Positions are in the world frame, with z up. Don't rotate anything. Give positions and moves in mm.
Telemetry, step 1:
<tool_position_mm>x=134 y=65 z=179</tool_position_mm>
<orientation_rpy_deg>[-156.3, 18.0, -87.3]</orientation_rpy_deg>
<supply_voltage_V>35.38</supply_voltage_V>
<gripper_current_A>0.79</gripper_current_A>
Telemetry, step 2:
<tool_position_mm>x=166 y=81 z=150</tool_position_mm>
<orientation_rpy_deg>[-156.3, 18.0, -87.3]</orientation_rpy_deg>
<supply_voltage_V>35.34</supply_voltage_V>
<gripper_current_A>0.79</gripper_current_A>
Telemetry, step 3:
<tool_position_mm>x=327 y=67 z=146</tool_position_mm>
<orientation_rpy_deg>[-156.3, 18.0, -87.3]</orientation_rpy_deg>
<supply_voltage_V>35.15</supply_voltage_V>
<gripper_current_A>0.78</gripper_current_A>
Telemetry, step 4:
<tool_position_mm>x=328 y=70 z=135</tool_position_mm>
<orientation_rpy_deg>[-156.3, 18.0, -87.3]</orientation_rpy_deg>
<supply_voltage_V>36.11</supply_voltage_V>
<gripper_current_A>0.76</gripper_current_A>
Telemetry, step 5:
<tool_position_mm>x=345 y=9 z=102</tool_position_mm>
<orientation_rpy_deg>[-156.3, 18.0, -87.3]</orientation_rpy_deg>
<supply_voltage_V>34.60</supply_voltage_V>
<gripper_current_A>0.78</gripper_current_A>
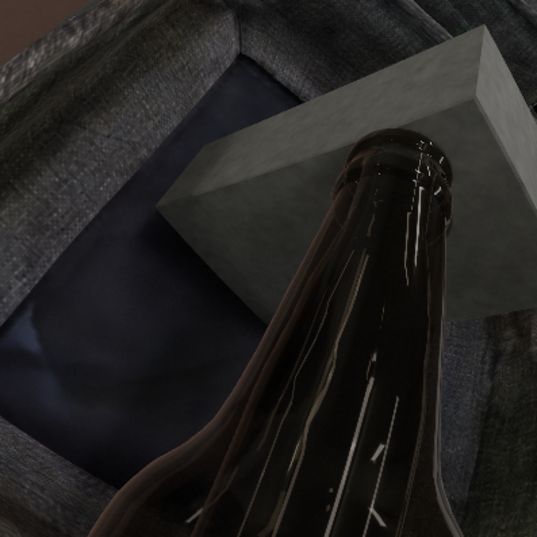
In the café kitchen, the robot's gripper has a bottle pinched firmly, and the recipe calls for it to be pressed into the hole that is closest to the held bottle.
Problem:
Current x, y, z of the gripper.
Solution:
x=345 y=9 z=102
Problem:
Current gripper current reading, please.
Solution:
0.78 A
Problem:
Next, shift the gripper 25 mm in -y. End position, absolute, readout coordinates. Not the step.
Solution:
x=345 y=-16 z=102
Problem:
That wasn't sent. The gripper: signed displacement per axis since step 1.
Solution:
x=211 y=-56 z=-77
